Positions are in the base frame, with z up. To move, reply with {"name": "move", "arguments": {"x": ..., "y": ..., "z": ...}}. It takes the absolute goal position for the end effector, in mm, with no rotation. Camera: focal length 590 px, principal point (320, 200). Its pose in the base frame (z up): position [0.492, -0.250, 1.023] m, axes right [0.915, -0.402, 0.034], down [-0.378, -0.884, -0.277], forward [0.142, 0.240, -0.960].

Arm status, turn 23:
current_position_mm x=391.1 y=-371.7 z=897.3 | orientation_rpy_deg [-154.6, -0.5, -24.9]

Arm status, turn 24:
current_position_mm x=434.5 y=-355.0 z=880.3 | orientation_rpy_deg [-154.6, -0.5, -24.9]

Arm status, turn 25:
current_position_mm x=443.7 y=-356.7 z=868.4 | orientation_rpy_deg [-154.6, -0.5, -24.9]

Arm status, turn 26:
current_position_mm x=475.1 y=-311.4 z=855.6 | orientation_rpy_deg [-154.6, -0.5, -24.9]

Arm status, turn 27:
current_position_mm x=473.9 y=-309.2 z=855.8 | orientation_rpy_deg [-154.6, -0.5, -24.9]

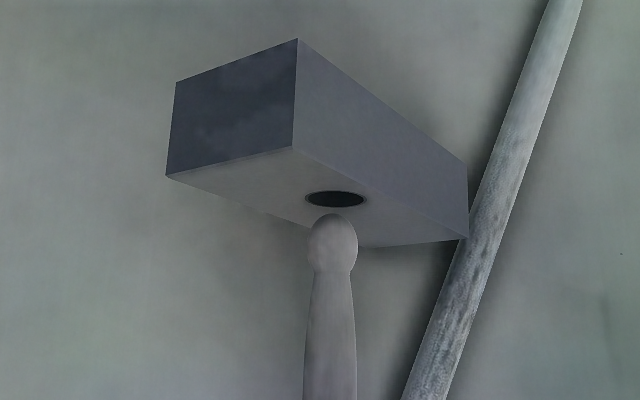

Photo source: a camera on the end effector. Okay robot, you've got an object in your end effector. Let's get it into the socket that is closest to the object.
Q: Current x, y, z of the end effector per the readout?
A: x=473.9 y=-309.2 z=855.8

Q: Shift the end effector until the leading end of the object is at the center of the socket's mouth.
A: {"name": "move", "arguments": {"x": 475.2, "y": -307.4, "z": 863.2}}

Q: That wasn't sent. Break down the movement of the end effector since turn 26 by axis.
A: x=-1.2 y=2.2 z=0.2
